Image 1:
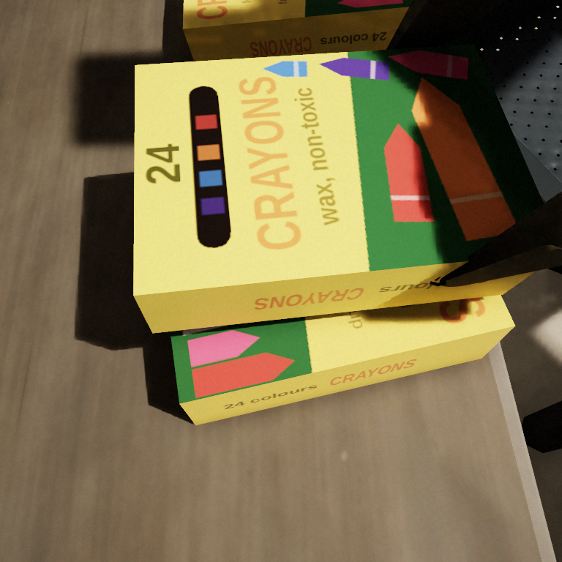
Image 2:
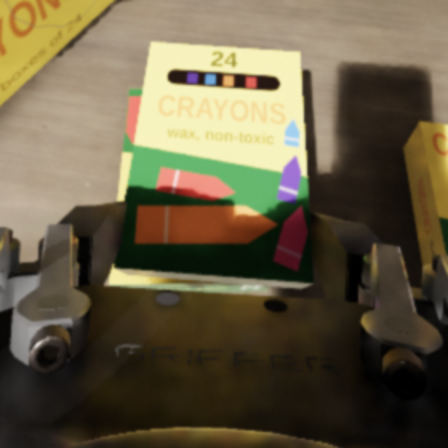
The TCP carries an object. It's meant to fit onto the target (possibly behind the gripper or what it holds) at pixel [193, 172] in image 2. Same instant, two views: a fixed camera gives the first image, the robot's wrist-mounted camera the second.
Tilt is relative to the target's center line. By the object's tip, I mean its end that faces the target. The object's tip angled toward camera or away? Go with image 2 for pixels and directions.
away
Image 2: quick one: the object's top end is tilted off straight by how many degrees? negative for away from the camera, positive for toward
+5°
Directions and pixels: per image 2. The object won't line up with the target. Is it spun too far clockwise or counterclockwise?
It's spun 5° too far clockwise.
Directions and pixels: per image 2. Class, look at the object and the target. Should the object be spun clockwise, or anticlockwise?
anticlockwise
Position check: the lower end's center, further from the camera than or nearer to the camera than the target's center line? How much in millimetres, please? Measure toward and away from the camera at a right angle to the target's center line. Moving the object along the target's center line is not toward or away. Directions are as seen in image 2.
0 mm
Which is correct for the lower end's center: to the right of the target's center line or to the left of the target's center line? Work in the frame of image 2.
Right
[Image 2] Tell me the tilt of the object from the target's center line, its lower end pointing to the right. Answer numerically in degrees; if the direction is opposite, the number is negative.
0
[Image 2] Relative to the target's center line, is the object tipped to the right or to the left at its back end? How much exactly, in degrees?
0 degrees
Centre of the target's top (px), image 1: (318, 258)
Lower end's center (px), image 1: (313, 207)
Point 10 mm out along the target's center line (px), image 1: (319, 241)
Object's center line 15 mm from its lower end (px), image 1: (319, 175)
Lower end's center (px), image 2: (220, 165)
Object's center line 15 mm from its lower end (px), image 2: (222, 152)
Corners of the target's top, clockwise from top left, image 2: (128, 87), (257, 88), (279, 282), (107, 285)
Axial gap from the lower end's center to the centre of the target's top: 10 mm
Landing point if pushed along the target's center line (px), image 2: (219, 174)
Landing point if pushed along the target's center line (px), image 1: (313, 225)
